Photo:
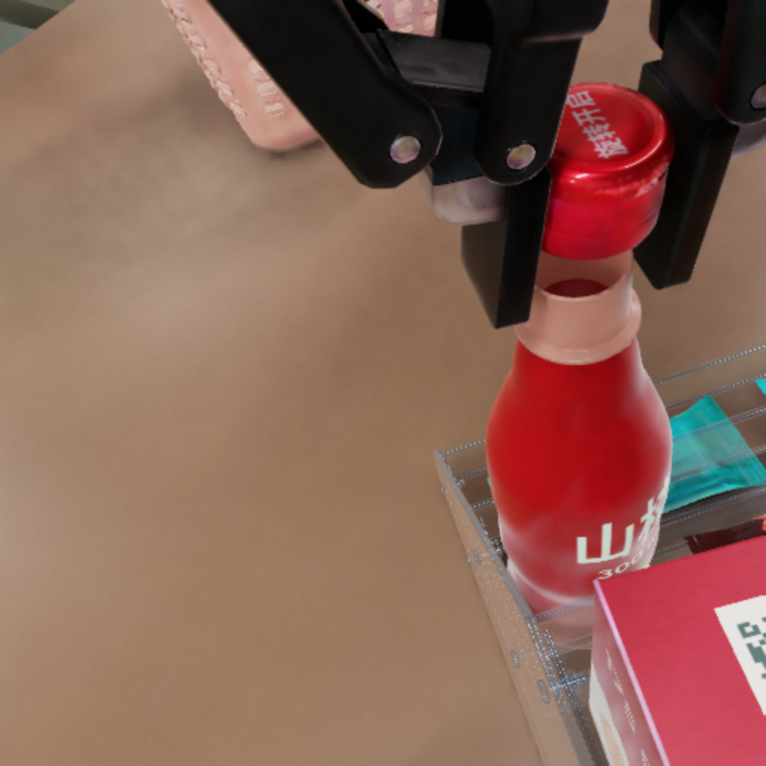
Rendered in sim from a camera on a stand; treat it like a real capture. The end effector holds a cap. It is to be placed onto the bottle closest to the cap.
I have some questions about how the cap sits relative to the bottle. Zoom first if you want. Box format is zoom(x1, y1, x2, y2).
zoom(456, 30, 766, 340)
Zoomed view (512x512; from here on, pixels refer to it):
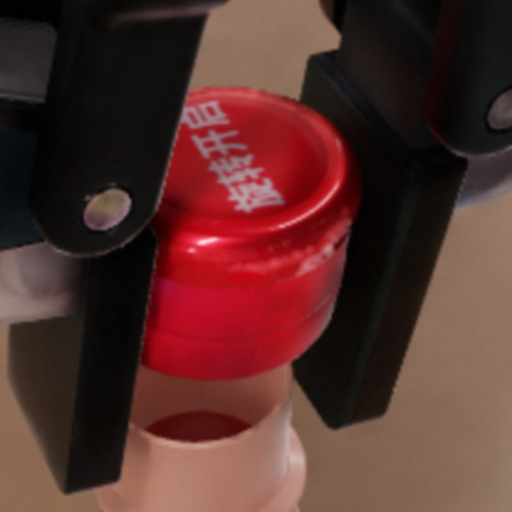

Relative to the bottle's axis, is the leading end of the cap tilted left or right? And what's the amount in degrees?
left, 6 degrees

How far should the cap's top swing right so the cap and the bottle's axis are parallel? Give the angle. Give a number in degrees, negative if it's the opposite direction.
-6

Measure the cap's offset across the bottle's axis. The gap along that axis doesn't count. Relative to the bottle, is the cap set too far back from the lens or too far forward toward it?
Too far forward toward the lens, 4.0 mm.

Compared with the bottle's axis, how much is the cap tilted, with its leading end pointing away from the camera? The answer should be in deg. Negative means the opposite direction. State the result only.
0

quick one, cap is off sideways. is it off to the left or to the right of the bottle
to the right

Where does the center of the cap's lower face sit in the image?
[206, 294]

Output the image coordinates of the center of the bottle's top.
[197, 377]

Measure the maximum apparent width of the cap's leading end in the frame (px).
250 px

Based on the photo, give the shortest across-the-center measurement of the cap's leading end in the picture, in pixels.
170 px

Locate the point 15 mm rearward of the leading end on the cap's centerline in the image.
[223, 188]

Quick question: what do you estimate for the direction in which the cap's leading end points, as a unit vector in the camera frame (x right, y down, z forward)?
[0.08, 0.57, 0.82]

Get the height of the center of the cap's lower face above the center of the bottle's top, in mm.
17.8 mm

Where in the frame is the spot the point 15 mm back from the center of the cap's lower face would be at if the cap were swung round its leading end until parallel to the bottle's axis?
[207, 188]

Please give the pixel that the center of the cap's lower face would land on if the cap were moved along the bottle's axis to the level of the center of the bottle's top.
[205, 400]
